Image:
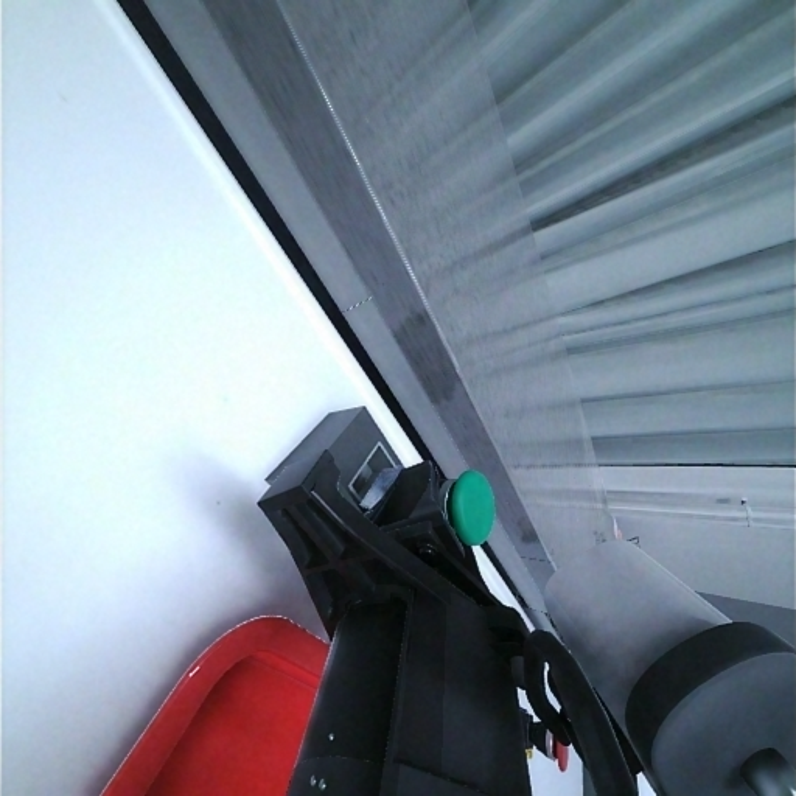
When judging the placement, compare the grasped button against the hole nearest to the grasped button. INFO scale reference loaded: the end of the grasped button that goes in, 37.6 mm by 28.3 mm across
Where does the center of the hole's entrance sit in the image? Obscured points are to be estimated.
(376, 478)
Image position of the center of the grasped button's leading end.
(383, 499)
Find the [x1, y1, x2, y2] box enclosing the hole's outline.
[351, 444, 397, 514]
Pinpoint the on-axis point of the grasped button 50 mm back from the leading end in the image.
(441, 503)
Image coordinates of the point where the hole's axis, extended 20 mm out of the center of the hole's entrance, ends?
(397, 478)
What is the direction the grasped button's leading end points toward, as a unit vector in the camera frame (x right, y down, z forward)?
[-0.70, 0.19, 0.68]
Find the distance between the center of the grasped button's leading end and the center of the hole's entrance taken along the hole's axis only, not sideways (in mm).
9 mm
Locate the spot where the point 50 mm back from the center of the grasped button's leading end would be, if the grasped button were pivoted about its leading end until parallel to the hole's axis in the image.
(446, 504)
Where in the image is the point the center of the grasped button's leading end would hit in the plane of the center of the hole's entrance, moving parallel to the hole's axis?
(373, 498)
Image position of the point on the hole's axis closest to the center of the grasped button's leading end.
(386, 478)
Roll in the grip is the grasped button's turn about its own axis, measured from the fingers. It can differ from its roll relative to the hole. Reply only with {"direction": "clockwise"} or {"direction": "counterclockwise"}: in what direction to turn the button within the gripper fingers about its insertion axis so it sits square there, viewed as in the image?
{"direction": "clockwise"}
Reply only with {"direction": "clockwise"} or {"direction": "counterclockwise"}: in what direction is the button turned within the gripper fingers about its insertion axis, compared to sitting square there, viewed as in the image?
{"direction": "counterclockwise"}
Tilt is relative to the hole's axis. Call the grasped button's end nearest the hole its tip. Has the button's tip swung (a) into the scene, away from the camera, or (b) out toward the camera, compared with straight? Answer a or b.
a
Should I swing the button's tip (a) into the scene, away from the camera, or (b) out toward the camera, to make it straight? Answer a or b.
b
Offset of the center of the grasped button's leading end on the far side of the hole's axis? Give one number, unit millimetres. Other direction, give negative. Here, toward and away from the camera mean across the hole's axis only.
-2
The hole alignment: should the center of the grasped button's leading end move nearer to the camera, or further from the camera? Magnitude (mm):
further, 2 mm
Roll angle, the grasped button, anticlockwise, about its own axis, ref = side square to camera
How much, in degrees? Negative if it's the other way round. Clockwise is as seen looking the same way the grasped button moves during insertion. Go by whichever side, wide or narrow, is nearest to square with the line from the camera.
-35
